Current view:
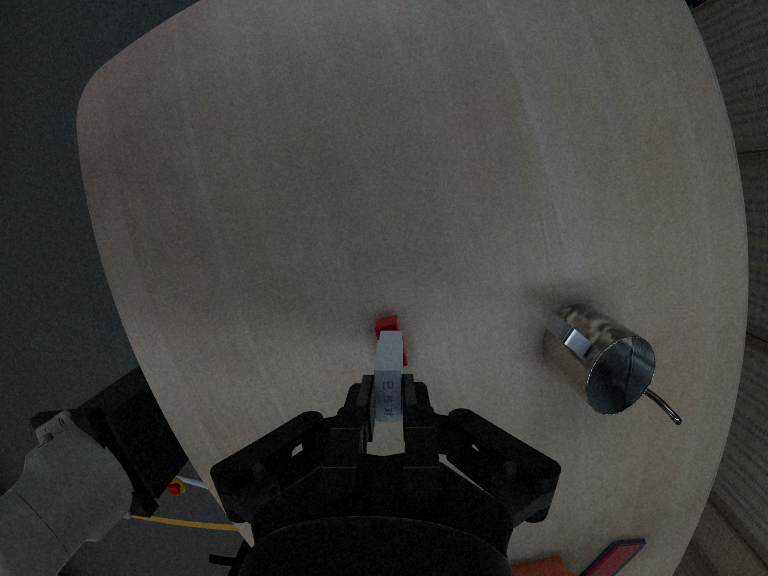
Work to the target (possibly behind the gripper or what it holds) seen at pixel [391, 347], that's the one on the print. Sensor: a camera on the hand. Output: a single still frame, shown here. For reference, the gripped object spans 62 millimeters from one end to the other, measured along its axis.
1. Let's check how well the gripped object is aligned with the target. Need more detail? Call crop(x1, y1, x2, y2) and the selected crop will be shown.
crop(350, 310, 470, 430)
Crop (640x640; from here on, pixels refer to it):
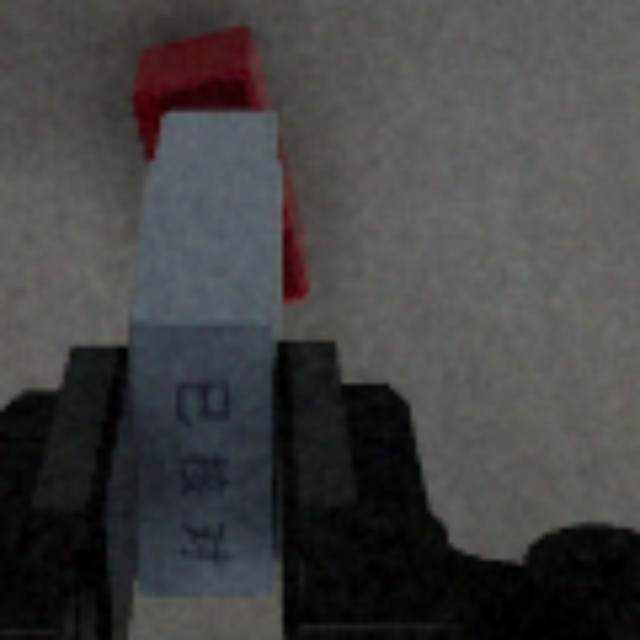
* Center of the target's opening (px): (220, 198)
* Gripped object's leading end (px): (222, 232)
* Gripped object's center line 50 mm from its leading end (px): (208, 410)
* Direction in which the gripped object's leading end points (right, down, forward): [0.05, -0.22, 0.98]
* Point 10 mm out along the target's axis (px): (219, 225)
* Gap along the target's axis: 20.0 mm
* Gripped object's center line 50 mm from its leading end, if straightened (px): (210, 410)
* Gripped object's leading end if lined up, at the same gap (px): (217, 254)
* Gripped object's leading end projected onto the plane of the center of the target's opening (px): (225, 177)

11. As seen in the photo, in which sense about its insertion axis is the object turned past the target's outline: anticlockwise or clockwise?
clockwise

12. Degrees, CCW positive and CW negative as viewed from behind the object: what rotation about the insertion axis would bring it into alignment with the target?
13°

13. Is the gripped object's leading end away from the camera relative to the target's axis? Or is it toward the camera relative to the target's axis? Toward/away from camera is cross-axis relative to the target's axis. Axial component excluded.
Toward

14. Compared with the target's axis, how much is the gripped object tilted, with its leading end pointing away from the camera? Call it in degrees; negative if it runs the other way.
0

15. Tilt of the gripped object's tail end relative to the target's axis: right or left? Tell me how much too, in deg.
0 degrees
